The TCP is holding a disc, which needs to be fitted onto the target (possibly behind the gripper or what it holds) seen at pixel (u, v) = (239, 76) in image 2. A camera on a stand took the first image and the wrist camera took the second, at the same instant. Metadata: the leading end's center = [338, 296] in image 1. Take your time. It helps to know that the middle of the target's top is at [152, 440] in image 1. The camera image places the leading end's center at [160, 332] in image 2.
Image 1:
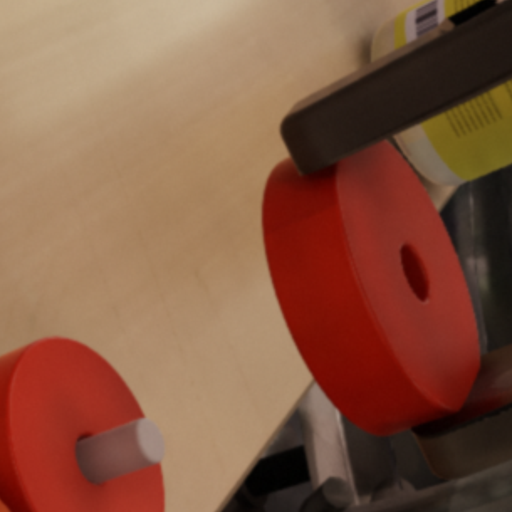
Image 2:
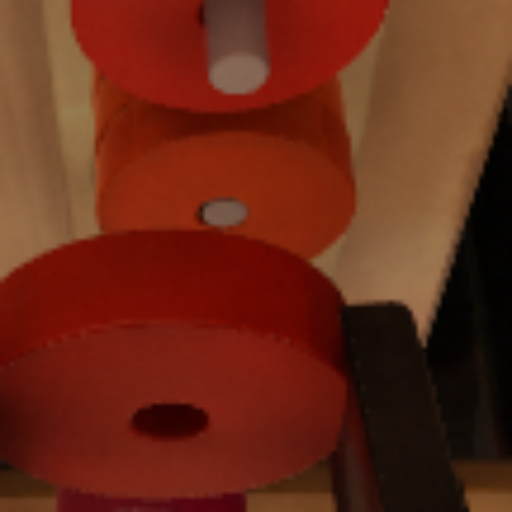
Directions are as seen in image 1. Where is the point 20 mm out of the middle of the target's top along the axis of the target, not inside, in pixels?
[274, 396]
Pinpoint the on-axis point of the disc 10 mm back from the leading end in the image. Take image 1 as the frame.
[411, 268]
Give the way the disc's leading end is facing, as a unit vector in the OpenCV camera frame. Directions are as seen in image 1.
[-0.76, 0.29, 0.58]
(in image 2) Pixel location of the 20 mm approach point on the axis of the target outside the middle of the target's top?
[247, 220]
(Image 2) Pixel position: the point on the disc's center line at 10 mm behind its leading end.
[162, 420]
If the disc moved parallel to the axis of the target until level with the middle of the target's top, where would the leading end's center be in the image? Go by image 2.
[155, 77]
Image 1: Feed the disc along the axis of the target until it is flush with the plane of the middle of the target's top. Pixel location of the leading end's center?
[122, 381]
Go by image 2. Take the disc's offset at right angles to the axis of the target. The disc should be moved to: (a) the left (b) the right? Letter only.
b
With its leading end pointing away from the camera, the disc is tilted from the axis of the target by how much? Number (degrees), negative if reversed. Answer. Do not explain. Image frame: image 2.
1
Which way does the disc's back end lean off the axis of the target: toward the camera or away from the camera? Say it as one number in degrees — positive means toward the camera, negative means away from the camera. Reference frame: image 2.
1
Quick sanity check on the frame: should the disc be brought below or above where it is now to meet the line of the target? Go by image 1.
Below
